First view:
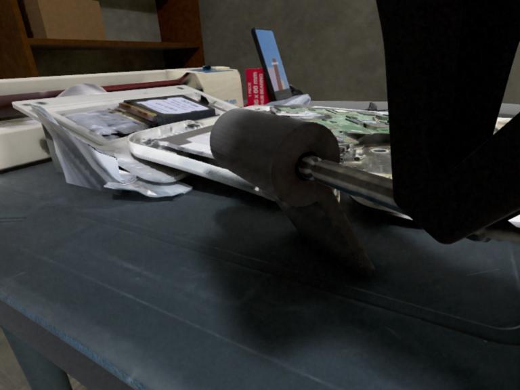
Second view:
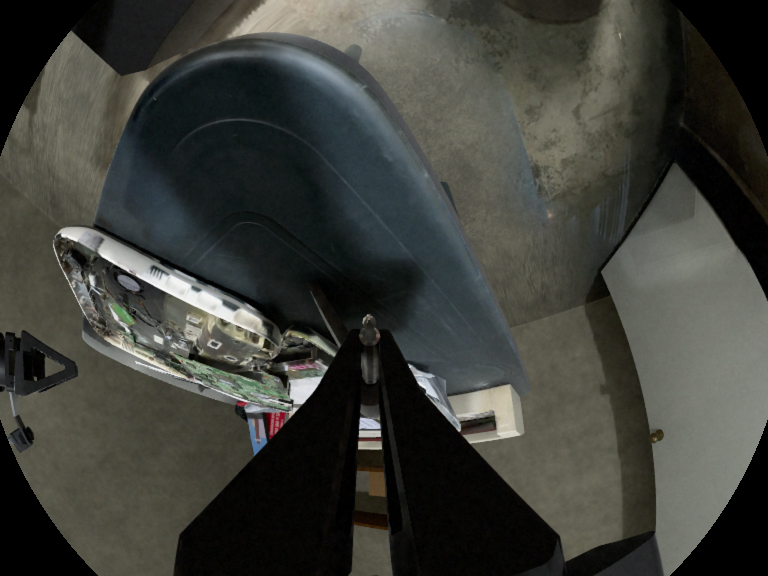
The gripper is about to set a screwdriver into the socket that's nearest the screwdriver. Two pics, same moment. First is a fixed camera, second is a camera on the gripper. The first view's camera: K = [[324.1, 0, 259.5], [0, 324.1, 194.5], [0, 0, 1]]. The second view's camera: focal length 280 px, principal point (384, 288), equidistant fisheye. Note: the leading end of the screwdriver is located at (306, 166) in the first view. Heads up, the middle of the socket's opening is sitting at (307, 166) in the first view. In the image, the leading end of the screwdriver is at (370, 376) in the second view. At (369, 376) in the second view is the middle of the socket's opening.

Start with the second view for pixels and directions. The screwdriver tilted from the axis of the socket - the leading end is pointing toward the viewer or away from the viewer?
away
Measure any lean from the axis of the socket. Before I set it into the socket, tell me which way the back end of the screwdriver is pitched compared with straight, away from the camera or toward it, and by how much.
Toward the camera by 5°
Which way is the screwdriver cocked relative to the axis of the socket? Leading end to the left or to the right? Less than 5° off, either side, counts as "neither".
neither
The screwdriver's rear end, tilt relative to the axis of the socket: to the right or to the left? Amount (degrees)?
3° right
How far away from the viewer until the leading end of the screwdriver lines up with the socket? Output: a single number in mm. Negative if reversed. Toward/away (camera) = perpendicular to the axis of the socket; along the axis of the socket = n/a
0
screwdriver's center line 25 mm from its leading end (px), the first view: (356, 182)
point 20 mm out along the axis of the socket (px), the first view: (348, 182)
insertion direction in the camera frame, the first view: [-0.49, -0.31, 0.82]
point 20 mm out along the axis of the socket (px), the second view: (365, 364)
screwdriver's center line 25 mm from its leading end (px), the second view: (370, 365)
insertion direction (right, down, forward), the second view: [0.03, 0.55, 0.83]
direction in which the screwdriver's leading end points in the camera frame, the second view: [-0.04, 0.50, 0.87]
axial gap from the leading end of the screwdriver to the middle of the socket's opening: 0 mm
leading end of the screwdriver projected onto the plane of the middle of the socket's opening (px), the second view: (370, 377)
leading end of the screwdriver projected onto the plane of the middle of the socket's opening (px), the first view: (306, 165)
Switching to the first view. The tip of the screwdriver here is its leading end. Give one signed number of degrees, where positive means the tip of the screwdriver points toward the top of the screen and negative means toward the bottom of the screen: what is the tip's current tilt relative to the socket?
-2
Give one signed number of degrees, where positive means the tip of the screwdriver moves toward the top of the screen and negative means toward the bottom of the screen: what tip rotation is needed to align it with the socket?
2
